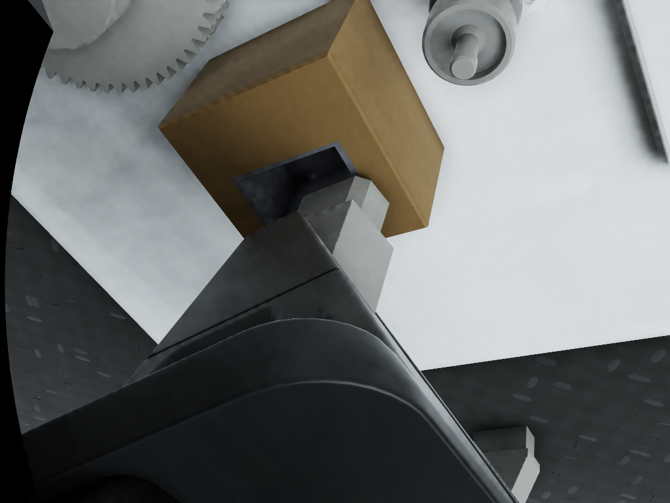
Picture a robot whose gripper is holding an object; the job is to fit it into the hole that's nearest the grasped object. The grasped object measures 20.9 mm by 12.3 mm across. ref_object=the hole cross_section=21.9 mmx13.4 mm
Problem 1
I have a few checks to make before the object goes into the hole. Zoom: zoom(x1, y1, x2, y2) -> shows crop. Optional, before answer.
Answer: zoom(180, 0, 540, 360)
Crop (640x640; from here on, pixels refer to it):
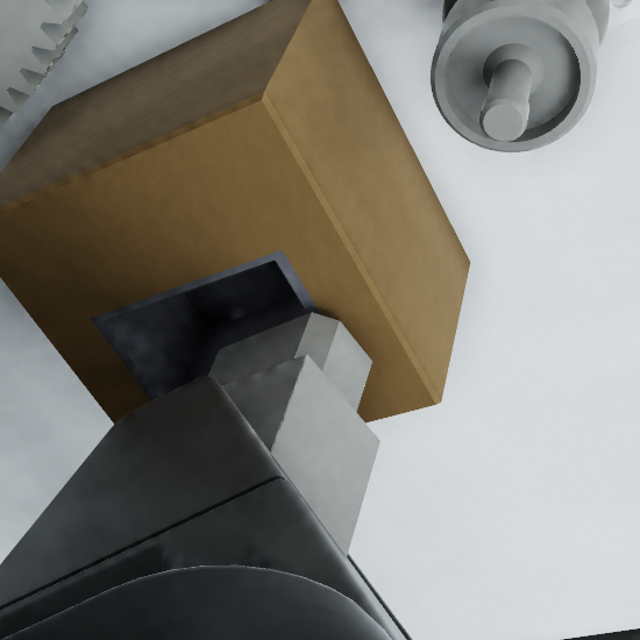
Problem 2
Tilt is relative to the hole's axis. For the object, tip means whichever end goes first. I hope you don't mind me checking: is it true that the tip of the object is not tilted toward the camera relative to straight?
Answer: No
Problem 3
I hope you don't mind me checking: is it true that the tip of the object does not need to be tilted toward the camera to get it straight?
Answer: Yes
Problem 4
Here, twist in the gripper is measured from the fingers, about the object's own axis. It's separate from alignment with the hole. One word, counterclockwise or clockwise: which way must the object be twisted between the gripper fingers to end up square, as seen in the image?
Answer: clockwise
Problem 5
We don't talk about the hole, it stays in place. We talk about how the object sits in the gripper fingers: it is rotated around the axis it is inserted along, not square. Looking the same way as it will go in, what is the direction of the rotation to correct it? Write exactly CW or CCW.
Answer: CW
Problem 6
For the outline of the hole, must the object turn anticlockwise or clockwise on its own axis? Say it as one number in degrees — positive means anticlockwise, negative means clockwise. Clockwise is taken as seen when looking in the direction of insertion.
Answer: -7
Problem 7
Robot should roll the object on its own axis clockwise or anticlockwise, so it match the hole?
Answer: clockwise
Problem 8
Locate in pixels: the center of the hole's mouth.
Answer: (218, 340)
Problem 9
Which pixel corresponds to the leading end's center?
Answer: (287, 358)
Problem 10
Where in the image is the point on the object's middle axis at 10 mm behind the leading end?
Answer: (261, 426)
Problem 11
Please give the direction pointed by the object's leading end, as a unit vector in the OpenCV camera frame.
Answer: [0.27, -0.72, 0.64]
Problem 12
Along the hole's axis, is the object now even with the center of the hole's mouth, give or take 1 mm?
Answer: Yes
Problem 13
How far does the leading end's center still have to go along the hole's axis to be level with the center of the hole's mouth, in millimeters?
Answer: 0.9 mm
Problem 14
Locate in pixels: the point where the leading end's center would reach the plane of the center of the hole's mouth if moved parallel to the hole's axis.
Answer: (289, 352)
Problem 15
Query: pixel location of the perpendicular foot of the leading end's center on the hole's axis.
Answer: (215, 345)
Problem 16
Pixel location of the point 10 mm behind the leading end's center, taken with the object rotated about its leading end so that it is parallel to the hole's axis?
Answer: (264, 421)
